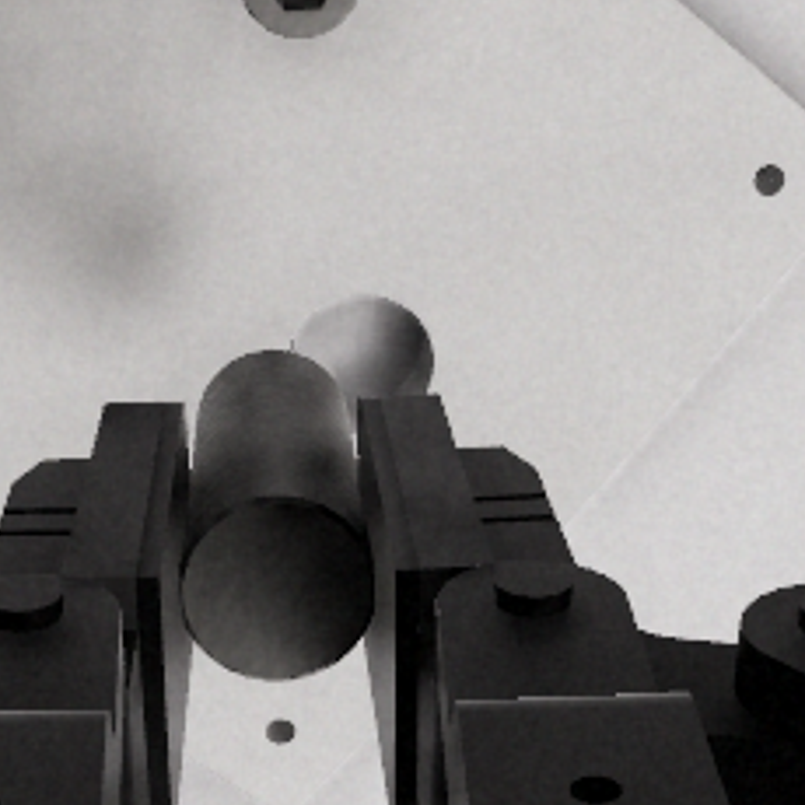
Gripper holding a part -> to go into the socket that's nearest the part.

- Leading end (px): [272, 421]
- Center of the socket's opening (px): [360, 365]
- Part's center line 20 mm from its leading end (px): [274, 480]
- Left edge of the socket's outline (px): [288, 379]
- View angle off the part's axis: 16°
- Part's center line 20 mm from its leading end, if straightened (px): [282, 504]
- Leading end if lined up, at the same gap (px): [380, 439]
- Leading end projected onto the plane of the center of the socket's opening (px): [263, 348]
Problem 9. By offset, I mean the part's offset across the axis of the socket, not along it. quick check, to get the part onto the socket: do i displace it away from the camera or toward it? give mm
away from the camera, 4 mm
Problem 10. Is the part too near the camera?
Yes
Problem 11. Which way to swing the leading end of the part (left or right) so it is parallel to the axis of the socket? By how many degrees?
1° left
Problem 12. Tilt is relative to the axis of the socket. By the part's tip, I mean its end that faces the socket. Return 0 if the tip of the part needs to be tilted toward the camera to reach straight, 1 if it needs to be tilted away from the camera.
0
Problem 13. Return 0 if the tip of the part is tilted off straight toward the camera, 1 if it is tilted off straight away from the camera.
1
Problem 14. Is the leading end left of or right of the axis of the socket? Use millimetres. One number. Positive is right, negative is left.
-11
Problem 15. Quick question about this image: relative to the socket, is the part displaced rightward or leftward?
It's displaced leftward.
